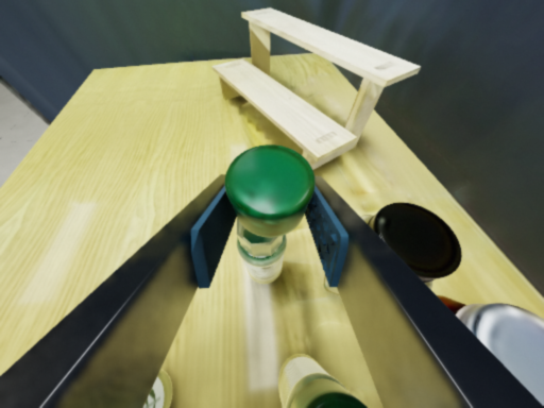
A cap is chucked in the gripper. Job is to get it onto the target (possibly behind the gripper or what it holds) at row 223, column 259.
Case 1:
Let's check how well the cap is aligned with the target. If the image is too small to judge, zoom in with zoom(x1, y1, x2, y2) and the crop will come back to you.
zoom(210, 150, 330, 270)
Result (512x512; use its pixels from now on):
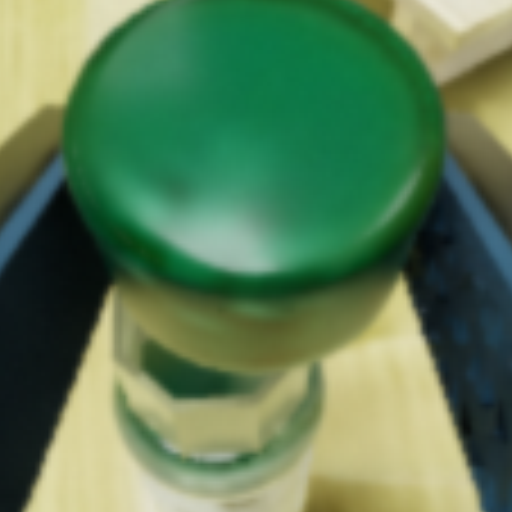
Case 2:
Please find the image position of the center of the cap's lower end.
(255, 231)
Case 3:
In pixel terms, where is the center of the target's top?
(209, 313)
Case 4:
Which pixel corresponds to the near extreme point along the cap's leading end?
(266, 375)
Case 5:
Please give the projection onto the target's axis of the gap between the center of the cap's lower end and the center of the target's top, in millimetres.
19.9 mm
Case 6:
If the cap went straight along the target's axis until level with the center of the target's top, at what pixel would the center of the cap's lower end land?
(255, 310)
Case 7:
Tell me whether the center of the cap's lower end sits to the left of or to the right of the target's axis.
right
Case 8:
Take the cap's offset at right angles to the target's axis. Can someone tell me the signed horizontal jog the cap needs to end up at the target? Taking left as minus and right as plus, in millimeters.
-6.3 mm
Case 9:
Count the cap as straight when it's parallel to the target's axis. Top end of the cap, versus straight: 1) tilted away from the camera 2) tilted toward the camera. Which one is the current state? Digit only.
2
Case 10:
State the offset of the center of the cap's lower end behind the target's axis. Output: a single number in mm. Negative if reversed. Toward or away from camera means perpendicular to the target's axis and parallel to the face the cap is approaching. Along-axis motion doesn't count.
0.1
